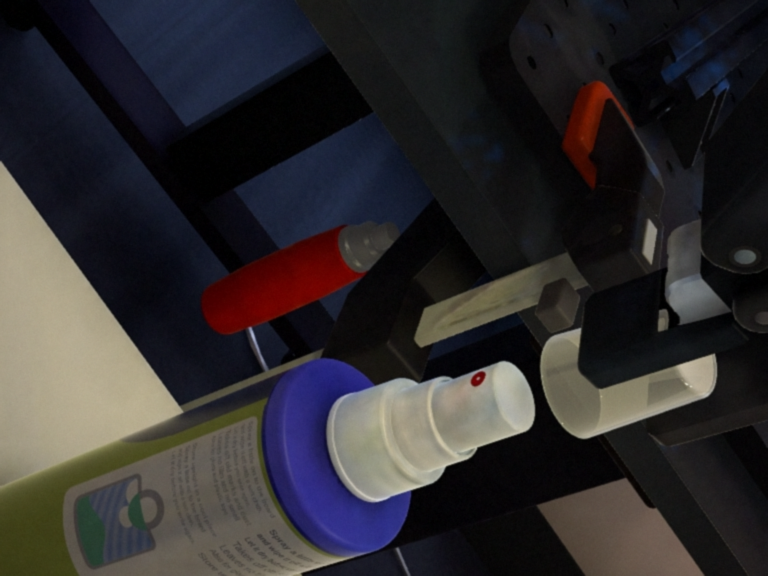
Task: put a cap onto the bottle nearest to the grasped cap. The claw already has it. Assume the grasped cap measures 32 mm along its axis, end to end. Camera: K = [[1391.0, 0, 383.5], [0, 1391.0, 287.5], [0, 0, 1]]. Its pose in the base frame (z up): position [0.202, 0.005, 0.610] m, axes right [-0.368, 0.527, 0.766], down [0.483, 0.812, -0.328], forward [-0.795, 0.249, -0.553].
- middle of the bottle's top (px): [515, 395]
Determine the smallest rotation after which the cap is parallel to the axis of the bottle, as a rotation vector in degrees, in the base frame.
[0, -3, 0]
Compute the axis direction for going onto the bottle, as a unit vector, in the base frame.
[0.00, 0.00, -1.00]
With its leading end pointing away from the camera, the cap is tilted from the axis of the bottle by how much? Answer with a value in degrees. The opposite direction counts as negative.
3
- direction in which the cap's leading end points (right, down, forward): [-0.75, 0.30, 0.59]
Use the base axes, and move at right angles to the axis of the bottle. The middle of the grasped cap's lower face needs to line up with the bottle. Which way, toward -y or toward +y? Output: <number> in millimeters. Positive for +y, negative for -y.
-1.9
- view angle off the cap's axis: 59°
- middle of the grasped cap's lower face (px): [571, 386]
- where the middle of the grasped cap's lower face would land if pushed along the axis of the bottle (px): [518, 404]
